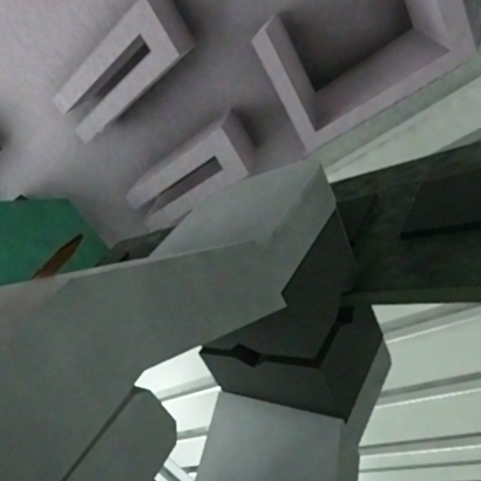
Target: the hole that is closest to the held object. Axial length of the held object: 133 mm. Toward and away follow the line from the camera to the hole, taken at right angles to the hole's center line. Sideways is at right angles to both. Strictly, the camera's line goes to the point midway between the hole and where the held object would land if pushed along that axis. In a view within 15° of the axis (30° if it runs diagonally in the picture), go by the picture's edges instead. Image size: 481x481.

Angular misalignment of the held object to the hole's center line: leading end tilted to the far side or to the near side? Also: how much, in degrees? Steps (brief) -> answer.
Leading end at (88, 275)
50 mm back along its center line: (230, 250)
If it were straight, that would be at (229, 214)
The difference has a component of 10.0 px to the near side
At about 3.14 px/mm, that's 10.0 / 3.14 = 3.2 mm
Its back end leans asin(3.2 / 50) = 4° that way, so its leading end points to the far side
Answer: 4° to the far side
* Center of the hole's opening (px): (54, 263)
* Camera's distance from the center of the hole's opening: 12.7 cm
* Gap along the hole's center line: 16.9 mm
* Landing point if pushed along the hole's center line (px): (61, 287)
